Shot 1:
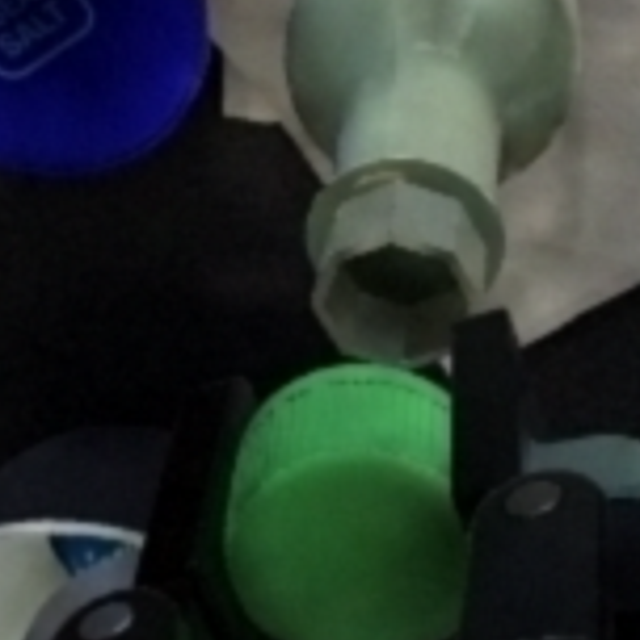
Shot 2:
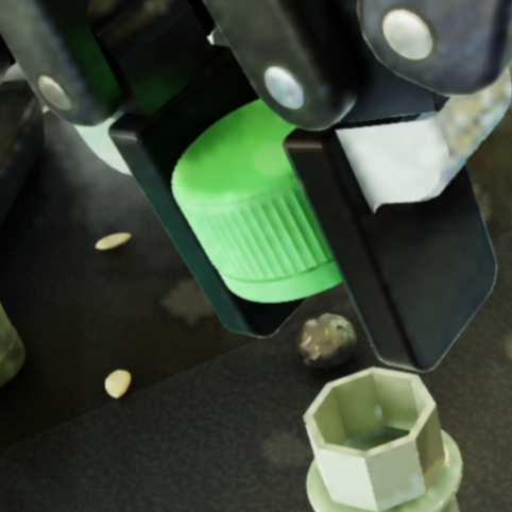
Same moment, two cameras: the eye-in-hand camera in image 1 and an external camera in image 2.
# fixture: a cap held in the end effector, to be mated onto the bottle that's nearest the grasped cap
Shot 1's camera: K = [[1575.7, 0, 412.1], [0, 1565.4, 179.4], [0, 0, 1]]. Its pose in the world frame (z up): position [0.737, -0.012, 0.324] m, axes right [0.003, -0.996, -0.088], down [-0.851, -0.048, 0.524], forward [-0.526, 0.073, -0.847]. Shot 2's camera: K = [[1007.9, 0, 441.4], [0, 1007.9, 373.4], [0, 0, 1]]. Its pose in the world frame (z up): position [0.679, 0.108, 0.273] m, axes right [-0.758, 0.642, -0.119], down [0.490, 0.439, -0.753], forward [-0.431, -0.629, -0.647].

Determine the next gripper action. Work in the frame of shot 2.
Tilt the cap's rear end 12° right, pivoting on its leading end. Move the cap 2.2 mm right and 1.5 mm away from the camera. Then push it straight on.
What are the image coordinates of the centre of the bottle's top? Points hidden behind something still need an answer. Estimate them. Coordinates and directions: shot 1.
(396, 304)
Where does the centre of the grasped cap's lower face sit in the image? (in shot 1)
(362, 473)
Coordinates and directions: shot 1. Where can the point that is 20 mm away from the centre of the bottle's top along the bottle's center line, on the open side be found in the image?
(379, 408)
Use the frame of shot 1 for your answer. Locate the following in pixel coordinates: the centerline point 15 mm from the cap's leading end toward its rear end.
(358, 558)
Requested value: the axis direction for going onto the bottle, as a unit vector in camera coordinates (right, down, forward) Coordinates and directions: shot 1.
[0.09, -0.52, 0.85]
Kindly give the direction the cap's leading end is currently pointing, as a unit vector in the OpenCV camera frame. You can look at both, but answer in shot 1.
[-0.01, -0.37, 0.93]
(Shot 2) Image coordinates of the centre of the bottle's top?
(368, 410)
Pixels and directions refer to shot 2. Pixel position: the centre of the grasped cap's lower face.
(312, 237)
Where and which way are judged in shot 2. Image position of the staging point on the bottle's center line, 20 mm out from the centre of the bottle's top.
(345, 309)
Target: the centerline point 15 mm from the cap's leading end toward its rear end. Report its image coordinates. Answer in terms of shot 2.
(264, 144)
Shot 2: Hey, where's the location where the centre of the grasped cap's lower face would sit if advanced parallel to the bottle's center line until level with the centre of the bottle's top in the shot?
(356, 419)
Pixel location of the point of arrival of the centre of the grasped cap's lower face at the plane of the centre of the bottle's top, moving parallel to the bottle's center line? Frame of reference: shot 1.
(393, 286)
